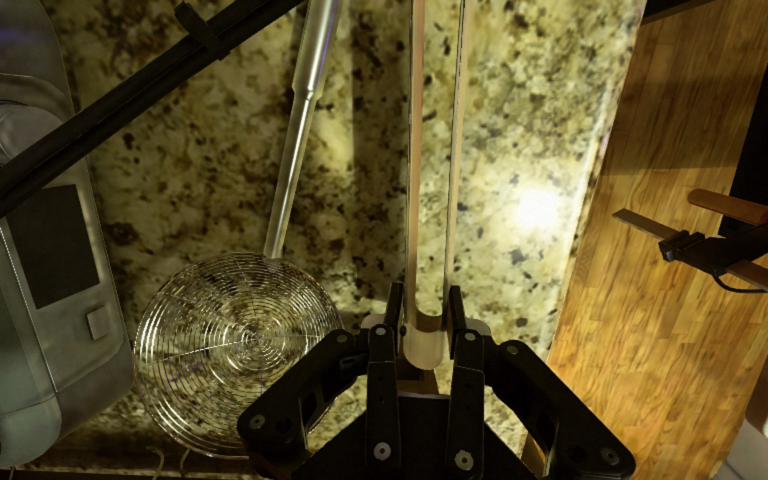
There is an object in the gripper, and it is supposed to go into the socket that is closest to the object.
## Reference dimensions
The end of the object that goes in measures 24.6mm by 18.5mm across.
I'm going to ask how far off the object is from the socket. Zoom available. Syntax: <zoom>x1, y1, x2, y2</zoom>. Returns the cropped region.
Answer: <zoom>290, 230, 530, 470</zoom>
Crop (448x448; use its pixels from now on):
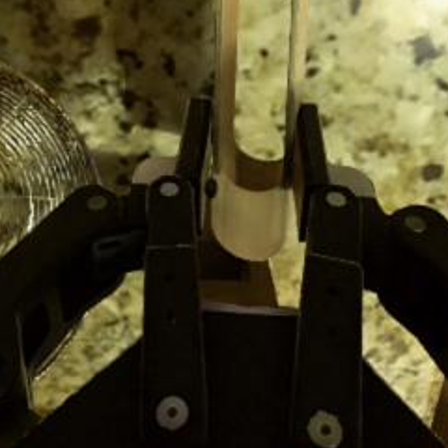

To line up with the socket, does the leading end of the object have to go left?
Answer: Yes

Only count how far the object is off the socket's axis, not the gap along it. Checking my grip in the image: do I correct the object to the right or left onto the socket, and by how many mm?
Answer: Left, 13 mm

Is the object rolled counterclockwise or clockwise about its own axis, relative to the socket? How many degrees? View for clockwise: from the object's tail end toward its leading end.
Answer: 20.4 deg clockwise

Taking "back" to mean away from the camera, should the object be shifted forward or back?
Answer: back

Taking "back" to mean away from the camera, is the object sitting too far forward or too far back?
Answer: too far forward

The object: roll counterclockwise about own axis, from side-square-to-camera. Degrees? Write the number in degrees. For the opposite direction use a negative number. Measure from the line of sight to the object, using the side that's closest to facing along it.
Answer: -10.9

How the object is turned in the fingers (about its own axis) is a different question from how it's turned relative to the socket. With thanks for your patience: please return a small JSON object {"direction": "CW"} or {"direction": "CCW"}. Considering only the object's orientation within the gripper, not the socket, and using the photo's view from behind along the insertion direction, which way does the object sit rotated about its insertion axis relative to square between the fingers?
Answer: {"direction": "CW"}

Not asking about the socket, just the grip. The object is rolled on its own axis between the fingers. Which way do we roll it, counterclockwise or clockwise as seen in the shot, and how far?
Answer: Counterclockwise, 12.3°

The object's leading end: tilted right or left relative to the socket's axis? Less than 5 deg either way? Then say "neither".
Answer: neither

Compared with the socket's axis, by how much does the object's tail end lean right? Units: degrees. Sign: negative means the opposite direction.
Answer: -3.7
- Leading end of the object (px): (252, 242)
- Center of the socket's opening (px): (212, 259)
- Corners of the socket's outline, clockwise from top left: (175, 239), (244, 242), (252, 281), (176, 279)
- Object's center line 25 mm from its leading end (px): (255, 178)
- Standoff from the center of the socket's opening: 13 mm
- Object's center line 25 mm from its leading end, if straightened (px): (260, 179)
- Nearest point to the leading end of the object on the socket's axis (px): (215, 228)
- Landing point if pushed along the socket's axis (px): (248, 273)
